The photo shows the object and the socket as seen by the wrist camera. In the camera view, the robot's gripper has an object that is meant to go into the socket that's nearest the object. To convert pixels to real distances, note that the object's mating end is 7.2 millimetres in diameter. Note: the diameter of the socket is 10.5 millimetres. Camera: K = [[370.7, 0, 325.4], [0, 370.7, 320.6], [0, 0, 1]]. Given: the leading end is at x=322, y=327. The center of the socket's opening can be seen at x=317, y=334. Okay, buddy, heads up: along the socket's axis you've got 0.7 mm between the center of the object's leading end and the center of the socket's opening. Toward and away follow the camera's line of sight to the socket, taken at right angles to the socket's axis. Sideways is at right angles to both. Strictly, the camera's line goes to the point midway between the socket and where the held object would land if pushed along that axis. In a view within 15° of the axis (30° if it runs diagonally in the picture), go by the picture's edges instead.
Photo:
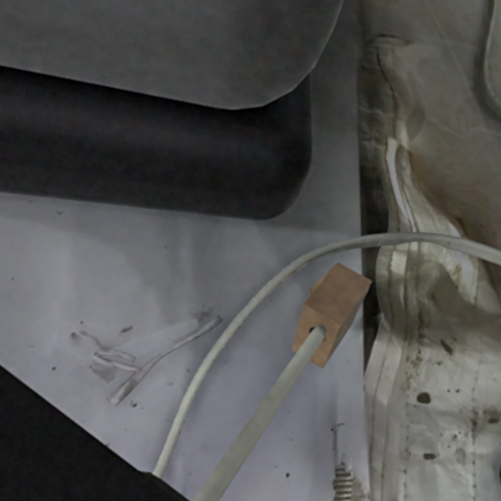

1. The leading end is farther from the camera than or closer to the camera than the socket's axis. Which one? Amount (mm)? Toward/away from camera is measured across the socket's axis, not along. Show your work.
Leading end at x=322, y=327, socket at x=317, y=334
Gap along the axis ≈ 0.7 mm
Pushed straight in, it lands at x=323, y=326
Its miss has a component of 9.7 px closer to the camera
Scale that way ≈ 1.1 px/mm
Offset = 9.7 / 1.1 = 8.8 mm
Final answer: 8.8 mm closer

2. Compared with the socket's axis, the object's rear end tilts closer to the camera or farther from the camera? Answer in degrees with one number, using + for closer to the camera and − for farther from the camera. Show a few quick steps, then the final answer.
If it were straight, the object would be seen about 55° from end-on
It's seen about 45° from end-on
Its rear end leans 55 - 45 = 10° closer to the camera, so its leading end points farther from the camera
Final answer: 10
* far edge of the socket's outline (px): x=314, y=339
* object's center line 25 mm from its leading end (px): x=301, y=359
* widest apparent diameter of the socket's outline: 20 px
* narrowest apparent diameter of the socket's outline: 11 px
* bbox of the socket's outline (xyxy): [309, 327, 326, 341]
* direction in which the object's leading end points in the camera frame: [0.39, -0.57, 0.73]
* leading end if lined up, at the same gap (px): x=317, y=335
